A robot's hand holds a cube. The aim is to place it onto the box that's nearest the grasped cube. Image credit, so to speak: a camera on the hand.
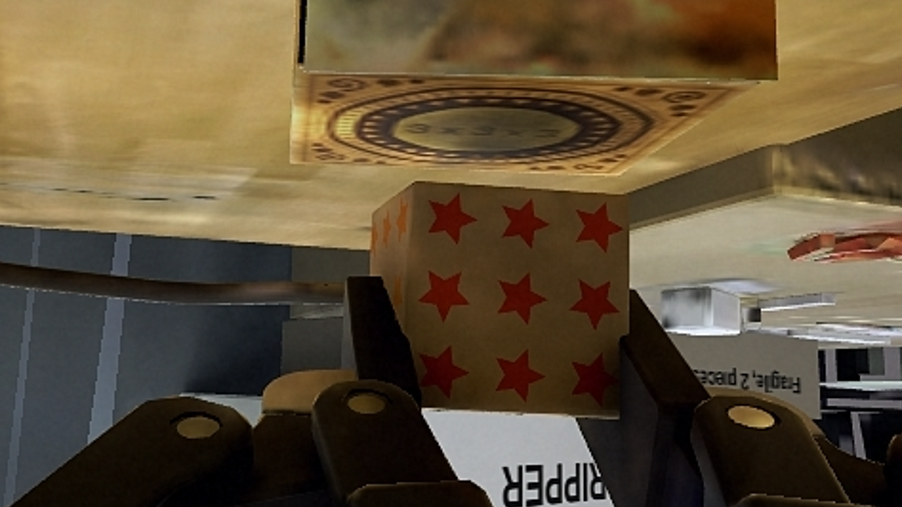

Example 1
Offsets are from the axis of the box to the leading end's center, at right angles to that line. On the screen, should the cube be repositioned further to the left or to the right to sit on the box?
It should be repositioned further to the left.

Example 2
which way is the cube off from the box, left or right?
right

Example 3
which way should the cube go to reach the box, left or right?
left
